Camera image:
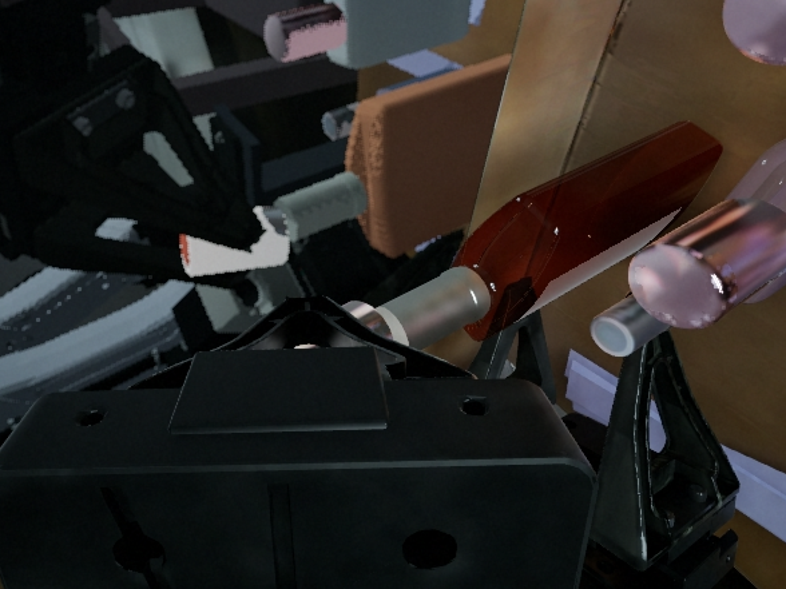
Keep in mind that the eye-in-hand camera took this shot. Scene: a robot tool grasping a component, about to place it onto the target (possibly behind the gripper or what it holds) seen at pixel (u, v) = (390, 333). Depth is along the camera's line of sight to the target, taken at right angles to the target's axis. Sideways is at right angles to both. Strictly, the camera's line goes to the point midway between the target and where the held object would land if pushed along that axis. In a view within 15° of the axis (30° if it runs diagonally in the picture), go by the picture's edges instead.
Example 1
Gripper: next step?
Tilt the component's back end 4° toward the top of the picture and 14° further from the camera, pivoting on its leading end. Move the component 3 mm toward the bottom of the picture and 4 mm nearer to the camera. Then slide it straight on.
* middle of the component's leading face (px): [366, 333]
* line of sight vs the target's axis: 63°
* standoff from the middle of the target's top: 6 mm
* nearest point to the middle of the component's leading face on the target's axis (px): [376, 341]
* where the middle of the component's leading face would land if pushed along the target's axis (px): [380, 326]
